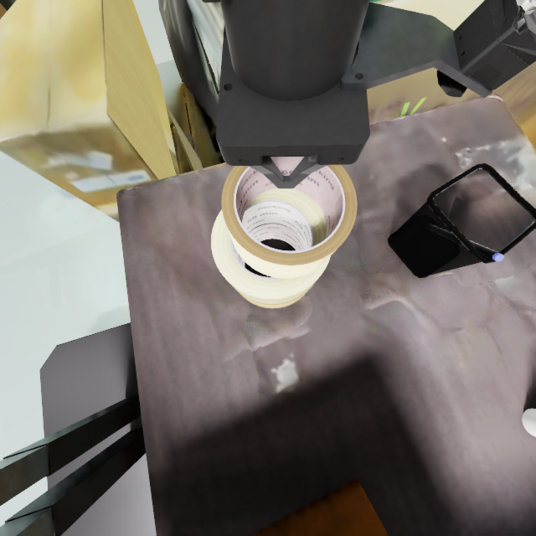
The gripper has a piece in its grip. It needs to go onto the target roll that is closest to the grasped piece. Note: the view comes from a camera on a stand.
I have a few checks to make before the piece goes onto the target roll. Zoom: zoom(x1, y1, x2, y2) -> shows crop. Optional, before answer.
zoom(140, 130, 430, 420)
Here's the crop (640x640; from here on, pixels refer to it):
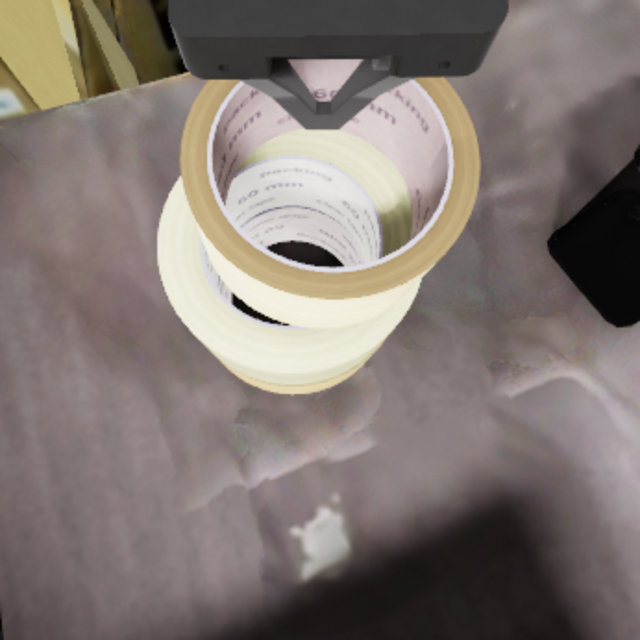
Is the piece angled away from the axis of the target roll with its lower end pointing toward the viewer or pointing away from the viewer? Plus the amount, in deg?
away, 1°
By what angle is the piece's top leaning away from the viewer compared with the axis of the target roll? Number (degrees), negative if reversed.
-1
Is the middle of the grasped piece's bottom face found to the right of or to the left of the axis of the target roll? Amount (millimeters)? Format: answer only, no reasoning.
right, 11.2 mm
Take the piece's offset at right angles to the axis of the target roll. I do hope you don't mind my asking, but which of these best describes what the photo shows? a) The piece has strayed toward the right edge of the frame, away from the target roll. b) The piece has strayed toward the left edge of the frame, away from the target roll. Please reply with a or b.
a
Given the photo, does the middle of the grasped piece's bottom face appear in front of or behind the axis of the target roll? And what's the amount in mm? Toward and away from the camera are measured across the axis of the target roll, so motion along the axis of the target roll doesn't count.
behind, 8.8 mm
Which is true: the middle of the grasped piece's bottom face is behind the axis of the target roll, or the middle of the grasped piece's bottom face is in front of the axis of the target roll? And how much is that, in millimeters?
behind, 8.8 mm
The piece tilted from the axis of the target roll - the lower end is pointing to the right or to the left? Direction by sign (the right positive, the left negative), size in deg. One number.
-2
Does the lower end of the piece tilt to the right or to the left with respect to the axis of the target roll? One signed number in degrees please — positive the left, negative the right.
+2
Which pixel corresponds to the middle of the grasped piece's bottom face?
(319, 211)
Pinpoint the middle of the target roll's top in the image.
(290, 238)
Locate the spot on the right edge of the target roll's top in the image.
(427, 242)
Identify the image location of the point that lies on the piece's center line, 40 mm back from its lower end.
(328, 163)
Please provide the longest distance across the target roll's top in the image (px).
270 px
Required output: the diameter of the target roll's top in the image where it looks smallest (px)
252 px
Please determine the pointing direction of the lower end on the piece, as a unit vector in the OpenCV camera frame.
[-0.01, 0.23, 0.97]
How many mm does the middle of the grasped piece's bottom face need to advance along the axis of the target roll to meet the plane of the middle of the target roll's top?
7.7 mm
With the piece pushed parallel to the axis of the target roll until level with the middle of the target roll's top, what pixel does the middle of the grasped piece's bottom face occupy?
(318, 219)
